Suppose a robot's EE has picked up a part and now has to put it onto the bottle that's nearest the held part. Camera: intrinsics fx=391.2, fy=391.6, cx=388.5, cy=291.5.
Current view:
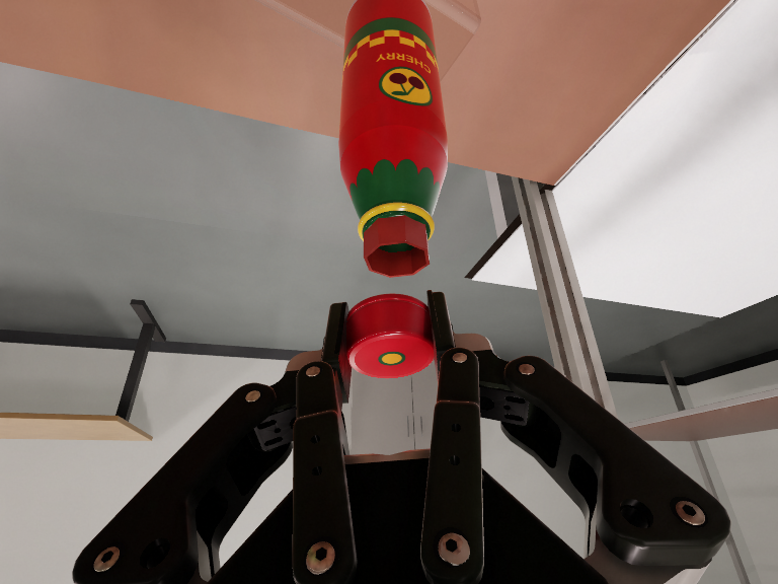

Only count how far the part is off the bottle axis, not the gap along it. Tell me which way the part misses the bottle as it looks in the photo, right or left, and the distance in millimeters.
Left, 4.3 millimeters

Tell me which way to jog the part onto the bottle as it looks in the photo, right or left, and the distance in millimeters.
Right, 4.3 millimeters

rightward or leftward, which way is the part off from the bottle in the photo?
leftward

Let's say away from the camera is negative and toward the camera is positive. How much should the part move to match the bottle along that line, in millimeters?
+1.8 mm

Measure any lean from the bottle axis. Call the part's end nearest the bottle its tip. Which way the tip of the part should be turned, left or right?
It should be turned to the right.

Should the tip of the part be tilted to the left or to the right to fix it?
The tip should be tilted to the right.

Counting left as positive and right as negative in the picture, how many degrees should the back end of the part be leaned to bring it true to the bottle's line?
3°

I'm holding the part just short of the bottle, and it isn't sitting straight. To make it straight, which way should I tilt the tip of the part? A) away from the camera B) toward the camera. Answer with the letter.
B

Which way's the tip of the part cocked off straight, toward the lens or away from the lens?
Away

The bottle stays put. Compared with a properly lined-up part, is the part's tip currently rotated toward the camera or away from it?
The tip is rotated 11° away from the camera.
